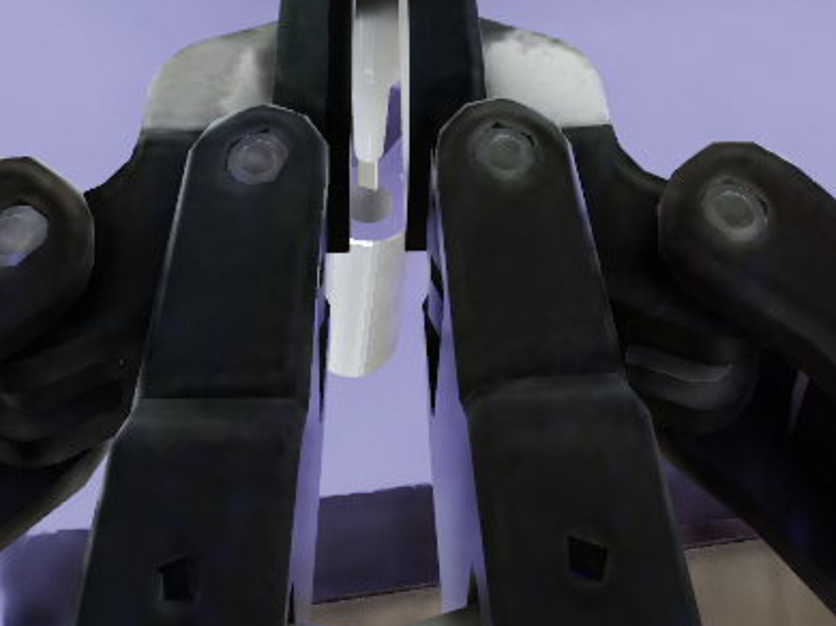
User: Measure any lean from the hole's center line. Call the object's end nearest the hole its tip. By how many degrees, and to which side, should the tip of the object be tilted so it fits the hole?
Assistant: 3° to the left
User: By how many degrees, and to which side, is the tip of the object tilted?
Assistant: 3° to the right
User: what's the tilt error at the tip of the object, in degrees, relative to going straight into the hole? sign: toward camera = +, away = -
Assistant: -11°
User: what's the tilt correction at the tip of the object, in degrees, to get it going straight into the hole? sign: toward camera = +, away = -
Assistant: +11°
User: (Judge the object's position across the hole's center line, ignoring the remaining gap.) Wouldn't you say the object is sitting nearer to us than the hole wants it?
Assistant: Yes
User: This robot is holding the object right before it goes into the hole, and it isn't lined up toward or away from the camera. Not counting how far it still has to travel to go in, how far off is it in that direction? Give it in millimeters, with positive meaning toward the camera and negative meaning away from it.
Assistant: +5.9 mm
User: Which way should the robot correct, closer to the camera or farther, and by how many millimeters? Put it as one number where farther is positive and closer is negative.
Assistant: +5.9 mm
